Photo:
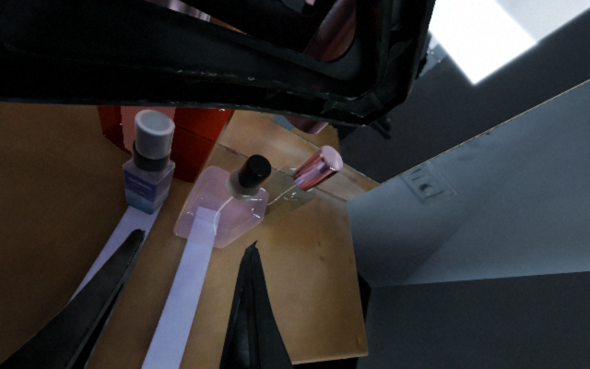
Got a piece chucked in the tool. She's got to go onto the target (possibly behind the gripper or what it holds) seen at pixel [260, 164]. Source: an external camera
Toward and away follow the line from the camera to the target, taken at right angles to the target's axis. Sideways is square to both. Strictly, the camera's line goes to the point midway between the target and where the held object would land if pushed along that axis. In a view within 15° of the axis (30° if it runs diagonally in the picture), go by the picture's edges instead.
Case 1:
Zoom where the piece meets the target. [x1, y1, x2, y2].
[220, 70, 370, 220]
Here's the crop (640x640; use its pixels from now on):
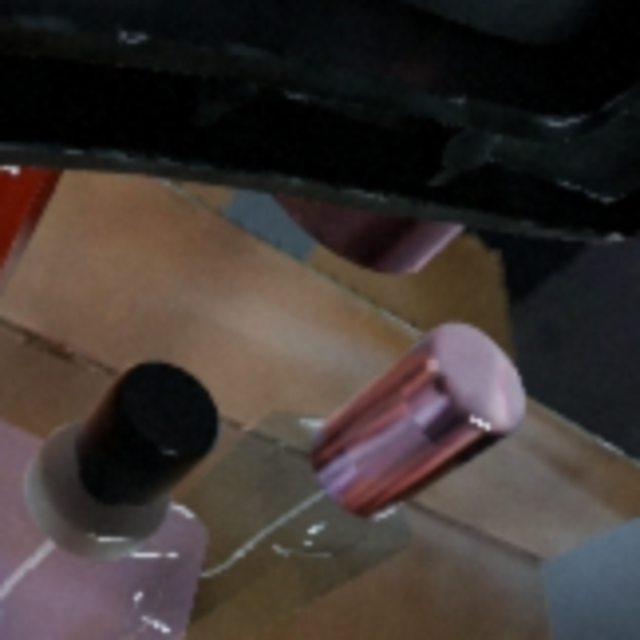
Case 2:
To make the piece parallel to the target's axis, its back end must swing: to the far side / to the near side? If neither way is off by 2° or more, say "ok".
ok
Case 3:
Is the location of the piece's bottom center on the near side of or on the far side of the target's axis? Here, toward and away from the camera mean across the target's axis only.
far side
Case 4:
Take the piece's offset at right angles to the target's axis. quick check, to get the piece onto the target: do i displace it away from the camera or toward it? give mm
toward the camera, 6.1 mm
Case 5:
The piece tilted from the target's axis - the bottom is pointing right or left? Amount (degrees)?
0°
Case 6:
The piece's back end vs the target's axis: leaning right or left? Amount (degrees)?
0°
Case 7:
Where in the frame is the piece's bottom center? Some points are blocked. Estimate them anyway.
(340, 177)
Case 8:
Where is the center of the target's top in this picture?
(171, 406)
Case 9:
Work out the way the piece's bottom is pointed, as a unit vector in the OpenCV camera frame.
[-0.58, 0.44, 0.69]
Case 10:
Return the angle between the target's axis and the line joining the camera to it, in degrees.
43°
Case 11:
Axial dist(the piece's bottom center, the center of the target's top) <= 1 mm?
no
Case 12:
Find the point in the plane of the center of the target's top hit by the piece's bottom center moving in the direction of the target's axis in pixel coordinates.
(185, 360)
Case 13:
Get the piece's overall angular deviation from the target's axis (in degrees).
0°
